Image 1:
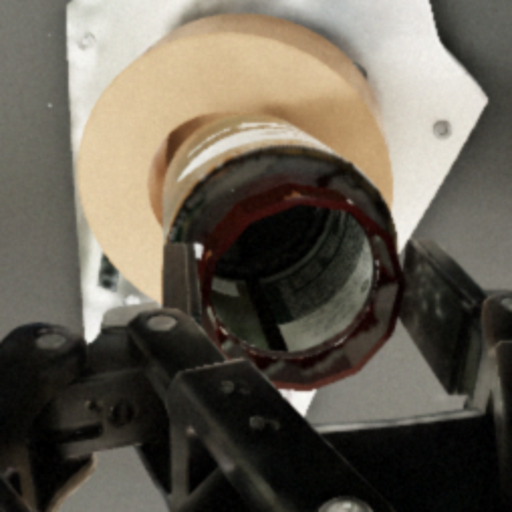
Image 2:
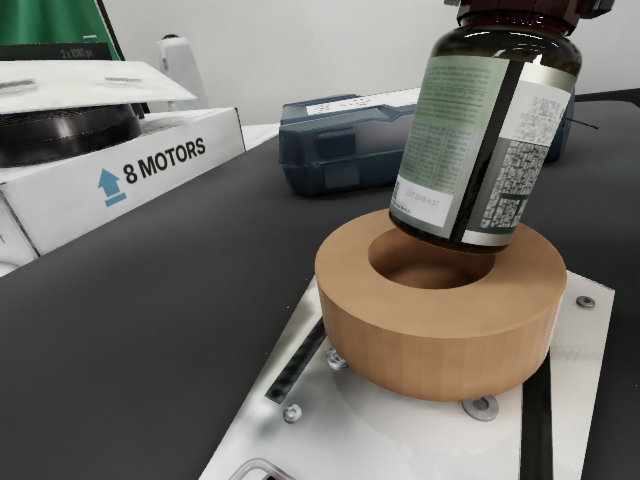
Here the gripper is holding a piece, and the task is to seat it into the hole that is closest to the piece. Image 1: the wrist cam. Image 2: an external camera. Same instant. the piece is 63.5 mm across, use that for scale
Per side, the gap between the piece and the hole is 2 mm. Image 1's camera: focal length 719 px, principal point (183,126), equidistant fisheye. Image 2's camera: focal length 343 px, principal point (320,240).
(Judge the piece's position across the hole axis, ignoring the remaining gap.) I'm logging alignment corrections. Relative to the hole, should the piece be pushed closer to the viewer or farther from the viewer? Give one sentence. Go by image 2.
It should be pushed closer to the viewer.

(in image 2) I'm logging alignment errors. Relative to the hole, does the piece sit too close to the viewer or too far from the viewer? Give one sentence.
It sits too far from the viewer.

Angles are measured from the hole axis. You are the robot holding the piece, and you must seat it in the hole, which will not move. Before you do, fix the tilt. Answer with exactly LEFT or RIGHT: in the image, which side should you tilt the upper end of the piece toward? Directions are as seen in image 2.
LEFT

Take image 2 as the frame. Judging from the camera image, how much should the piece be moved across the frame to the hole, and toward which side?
8 mm toward the left

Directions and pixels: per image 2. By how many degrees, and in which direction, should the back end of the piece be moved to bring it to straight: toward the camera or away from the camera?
13°, toward the camera

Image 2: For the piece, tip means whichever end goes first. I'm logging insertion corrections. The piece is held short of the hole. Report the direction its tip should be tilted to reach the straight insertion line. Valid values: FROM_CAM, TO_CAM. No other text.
FROM_CAM

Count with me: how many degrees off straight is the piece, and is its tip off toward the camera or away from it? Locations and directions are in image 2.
13 degrees, toward the camera.
